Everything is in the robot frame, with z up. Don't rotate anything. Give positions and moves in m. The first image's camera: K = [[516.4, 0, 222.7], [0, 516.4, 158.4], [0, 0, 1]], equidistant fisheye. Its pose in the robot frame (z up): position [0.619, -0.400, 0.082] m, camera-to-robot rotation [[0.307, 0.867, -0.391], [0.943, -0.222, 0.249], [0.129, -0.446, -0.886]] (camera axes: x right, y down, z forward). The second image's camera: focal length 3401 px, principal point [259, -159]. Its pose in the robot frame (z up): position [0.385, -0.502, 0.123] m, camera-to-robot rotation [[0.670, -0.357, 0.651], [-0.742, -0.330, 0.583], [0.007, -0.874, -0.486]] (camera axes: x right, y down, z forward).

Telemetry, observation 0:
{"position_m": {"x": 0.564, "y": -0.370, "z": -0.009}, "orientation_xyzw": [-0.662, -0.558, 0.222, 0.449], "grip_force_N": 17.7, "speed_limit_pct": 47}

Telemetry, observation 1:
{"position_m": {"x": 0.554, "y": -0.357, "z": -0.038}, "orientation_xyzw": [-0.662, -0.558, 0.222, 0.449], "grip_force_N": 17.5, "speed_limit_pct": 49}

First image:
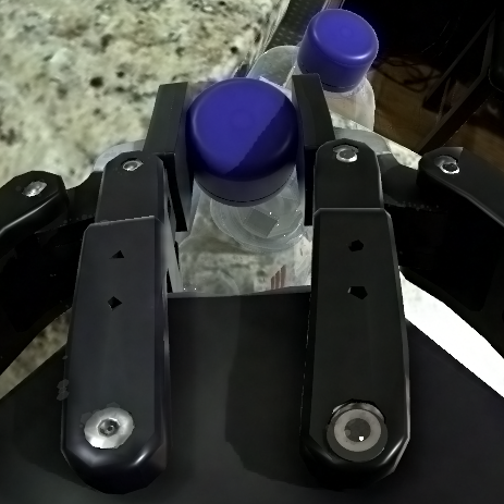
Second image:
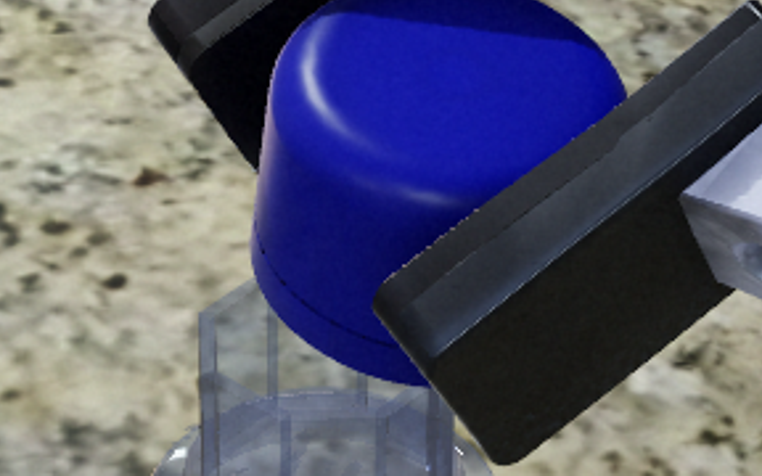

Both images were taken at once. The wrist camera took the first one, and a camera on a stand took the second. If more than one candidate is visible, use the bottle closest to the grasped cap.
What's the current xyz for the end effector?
{"x": 0.554, "y": -0.357, "z": -0.038}
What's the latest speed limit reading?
49%
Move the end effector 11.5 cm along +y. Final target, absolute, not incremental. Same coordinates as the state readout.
{"x": 0.554, "y": -0.242, "z": -0.038}
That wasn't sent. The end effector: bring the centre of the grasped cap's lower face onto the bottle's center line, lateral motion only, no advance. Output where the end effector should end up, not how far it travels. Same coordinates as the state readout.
{"x": 0.558, "y": -0.343, "z": -0.038}
